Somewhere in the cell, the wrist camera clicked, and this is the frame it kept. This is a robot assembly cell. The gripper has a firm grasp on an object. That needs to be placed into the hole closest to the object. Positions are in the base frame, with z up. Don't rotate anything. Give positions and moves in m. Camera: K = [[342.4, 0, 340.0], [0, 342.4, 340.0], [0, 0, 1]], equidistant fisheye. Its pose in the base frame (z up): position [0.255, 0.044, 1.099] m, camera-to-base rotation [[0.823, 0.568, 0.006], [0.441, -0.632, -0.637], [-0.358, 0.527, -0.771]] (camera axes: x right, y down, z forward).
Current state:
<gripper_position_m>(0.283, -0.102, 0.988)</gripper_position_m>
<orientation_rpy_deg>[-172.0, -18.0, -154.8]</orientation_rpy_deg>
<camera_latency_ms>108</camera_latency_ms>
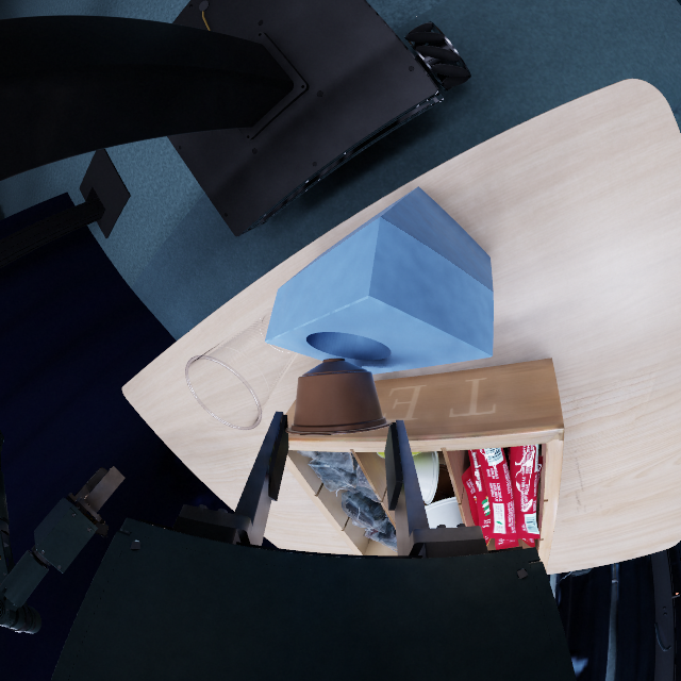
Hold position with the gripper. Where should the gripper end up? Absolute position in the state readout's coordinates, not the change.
(0.283, -0.102, 0.988)
